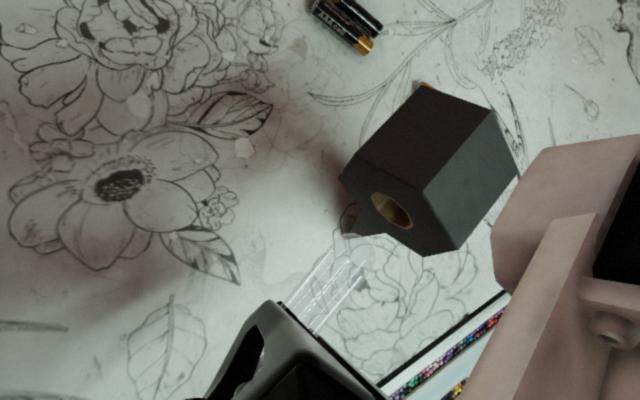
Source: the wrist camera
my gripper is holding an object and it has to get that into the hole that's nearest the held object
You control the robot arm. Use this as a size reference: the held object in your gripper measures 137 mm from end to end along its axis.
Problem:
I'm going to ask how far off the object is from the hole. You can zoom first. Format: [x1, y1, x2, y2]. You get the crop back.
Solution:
[310, 140, 500, 330]
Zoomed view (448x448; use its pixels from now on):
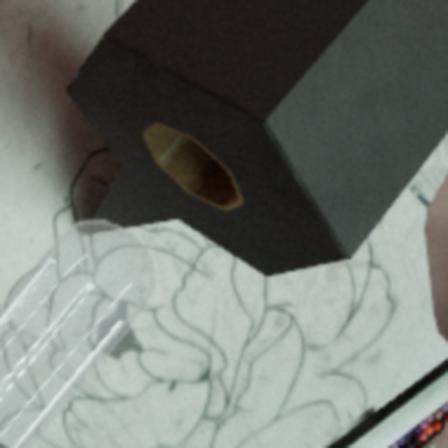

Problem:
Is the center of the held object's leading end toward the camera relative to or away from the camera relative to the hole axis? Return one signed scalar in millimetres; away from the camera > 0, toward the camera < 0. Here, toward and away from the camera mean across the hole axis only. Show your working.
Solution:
Leading end at [132, 235], hole at [191, 167]
Gap along the axis ≈ 18.5 mm
Pushed straight in, it lands at [200, 156]
Its miss has a component of 14.0 px toward the camera
Scale that way ≈ 2.21 px/mm
Offset = 14.0 / 2.21 = 6.3 mm
Answer: -6.3

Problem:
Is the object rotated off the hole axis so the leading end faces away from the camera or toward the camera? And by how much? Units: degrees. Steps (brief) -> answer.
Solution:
If it were straight, the object would be seen about 74° from end-on
It's seen about 86° from end-on
Its rear end leans 86 - 74 = 12° away from the camera, so its leading end points toward the camera
Answer: toward, 12 degrees

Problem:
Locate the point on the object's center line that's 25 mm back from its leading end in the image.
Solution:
[33, 352]

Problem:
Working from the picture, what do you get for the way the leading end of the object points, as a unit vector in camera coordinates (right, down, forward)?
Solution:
[0.65, -0.75, 0.08]

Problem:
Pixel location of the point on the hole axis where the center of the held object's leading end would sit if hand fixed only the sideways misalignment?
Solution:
[125, 243]

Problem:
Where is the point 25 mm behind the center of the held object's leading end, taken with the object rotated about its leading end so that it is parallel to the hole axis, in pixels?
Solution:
[31, 350]

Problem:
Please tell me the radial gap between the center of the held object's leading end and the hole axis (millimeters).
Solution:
6.3 mm
